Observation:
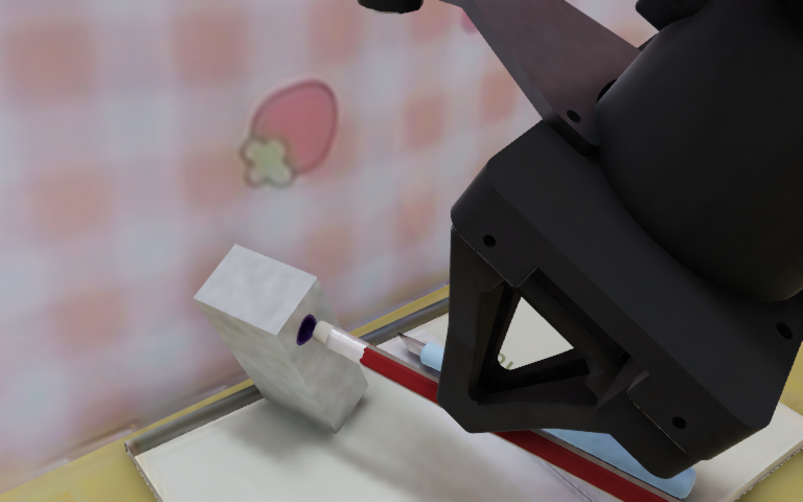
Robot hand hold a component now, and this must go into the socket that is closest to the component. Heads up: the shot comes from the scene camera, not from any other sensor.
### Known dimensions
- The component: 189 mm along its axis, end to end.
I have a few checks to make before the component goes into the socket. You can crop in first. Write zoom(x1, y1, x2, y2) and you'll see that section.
zoom(260, 260, 410, 410)
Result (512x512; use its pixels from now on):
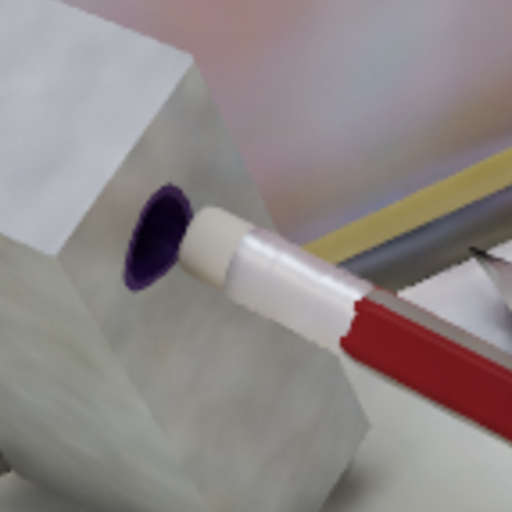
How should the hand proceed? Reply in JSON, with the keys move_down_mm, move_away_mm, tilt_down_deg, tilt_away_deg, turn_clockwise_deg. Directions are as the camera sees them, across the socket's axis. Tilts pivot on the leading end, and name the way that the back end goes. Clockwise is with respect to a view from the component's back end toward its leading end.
{"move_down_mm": 1.6, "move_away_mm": -1.5, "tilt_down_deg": -3, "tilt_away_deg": -2, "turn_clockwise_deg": 0}
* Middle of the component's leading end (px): (196, 235)
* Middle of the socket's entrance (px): (158, 237)
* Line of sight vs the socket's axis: 60 deg
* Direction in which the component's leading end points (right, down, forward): [-0.84, -0.37, 0.40]
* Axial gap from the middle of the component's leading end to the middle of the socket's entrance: 3 mm
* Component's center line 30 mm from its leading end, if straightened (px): (468, 354)
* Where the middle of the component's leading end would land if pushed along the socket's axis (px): (173, 225)
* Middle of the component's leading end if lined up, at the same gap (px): (182, 248)
